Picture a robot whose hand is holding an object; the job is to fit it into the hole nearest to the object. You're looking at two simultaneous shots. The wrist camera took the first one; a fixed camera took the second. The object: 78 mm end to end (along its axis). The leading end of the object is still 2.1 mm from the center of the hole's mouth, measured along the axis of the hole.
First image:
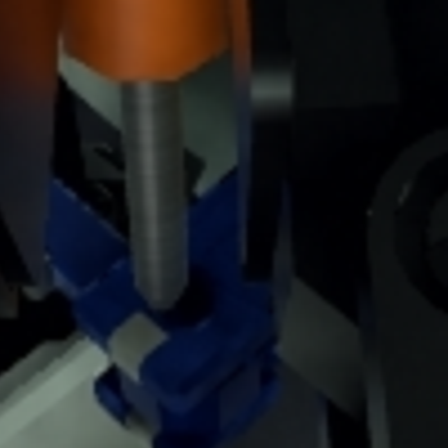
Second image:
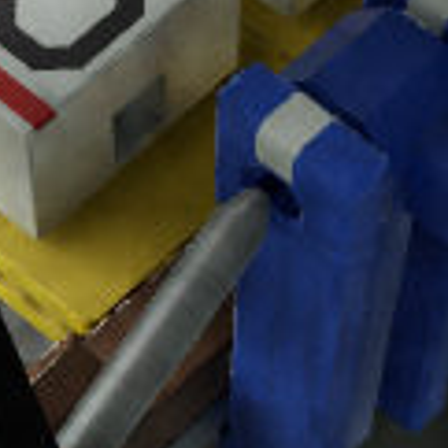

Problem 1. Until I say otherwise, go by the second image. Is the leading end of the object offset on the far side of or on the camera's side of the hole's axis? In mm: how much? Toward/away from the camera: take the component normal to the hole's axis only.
camera's side, 3.0 mm
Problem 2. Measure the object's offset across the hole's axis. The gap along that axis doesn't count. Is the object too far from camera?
No
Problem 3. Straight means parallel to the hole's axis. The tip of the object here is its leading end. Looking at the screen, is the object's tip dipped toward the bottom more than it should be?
No
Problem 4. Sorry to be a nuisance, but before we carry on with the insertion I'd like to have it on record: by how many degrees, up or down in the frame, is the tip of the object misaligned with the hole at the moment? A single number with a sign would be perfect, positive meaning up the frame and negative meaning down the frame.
+12.7°
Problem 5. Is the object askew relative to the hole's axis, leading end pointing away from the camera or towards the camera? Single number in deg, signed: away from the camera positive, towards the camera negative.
-5.2
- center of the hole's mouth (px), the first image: [184, 297]
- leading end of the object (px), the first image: [162, 303]
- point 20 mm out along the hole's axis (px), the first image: [178, 199]
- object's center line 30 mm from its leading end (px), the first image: [149, 89]
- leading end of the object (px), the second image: [260, 195]
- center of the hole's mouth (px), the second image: [271, 198]
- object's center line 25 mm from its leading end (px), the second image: [124, 389]
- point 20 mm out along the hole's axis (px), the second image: [137, 318]
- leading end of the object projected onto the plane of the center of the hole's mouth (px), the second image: [274, 182]
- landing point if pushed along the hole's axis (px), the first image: [163, 312]
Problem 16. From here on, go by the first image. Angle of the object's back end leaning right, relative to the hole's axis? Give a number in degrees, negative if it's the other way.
1.4
